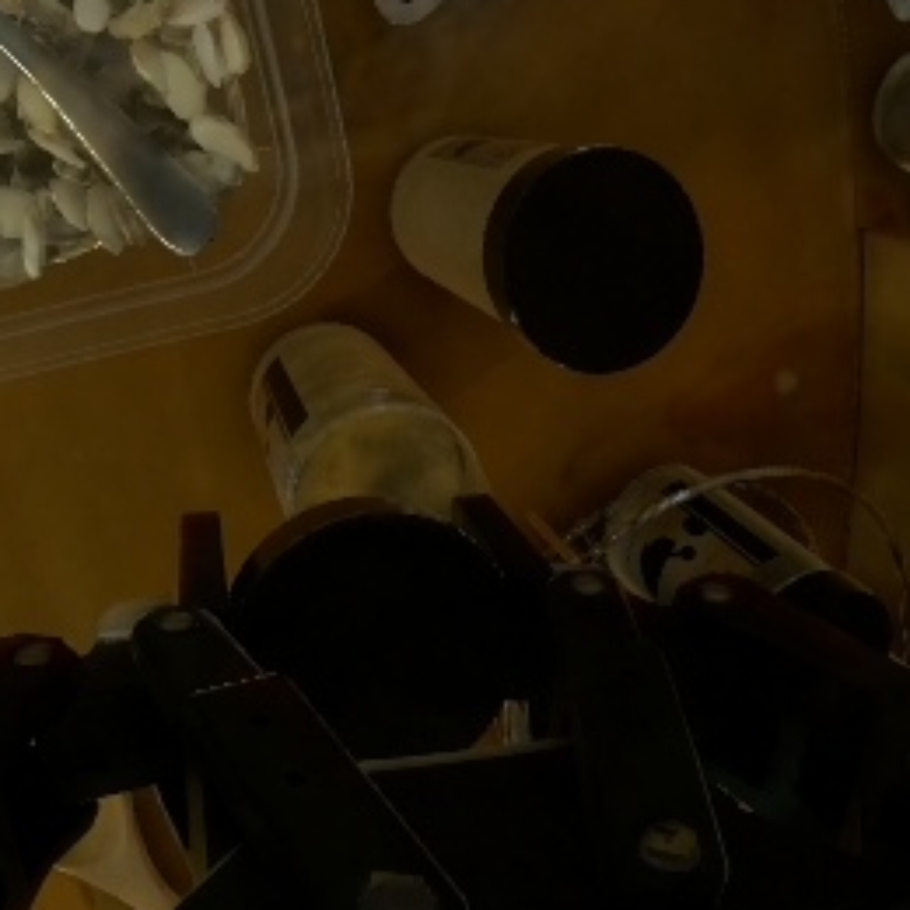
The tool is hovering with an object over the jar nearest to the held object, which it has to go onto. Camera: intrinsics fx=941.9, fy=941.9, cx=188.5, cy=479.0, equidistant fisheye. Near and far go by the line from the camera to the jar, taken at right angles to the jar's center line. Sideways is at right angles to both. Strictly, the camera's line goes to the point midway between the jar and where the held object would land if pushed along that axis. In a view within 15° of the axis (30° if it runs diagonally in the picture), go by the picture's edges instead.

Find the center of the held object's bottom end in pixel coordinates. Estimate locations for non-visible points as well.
(360, 633)

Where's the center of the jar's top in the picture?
(400, 525)

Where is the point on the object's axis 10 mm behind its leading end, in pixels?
(375, 656)

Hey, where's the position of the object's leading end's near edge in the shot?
(295, 514)

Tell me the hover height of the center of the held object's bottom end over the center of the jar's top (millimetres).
39.7 mm

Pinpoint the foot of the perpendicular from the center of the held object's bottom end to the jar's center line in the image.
(461, 628)

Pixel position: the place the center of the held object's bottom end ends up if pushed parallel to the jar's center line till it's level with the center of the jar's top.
(317, 527)

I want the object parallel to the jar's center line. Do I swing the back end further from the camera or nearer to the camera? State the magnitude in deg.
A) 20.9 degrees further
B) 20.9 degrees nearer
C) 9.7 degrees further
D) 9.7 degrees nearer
C

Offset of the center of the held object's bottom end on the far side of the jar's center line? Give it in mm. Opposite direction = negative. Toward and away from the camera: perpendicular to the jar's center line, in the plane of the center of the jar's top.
-8.1

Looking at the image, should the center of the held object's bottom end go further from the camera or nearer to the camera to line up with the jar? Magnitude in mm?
Further, 8.1 mm

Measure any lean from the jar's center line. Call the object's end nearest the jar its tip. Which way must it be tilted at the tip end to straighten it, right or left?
right

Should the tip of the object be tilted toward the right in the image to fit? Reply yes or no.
yes
